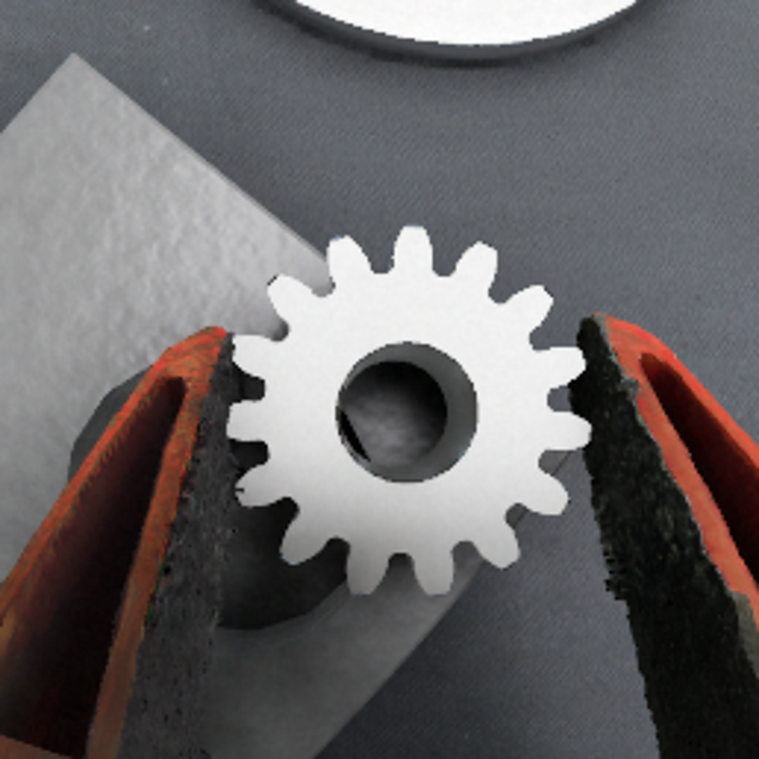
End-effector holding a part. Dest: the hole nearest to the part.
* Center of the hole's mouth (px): (217, 509)
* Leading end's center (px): (393, 413)
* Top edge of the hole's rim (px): (218, 350)
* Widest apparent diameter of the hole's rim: 318 px
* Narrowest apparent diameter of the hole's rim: 301 px
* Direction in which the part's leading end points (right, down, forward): [0.00, 0.28, 0.96]

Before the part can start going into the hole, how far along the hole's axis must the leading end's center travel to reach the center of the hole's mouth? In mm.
Can't tell exactly when looking along the axis: roughly 0 to 10 mm. A look from the side would help.
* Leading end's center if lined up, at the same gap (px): (215, 511)
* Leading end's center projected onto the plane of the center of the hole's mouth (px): (392, 413)
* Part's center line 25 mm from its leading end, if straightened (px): (408, 420)

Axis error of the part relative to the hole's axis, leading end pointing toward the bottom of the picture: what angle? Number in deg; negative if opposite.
2

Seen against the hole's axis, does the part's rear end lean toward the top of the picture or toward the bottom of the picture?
Up

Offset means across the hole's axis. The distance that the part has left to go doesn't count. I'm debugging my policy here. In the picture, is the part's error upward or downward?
Upward

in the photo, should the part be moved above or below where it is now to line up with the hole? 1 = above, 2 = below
2
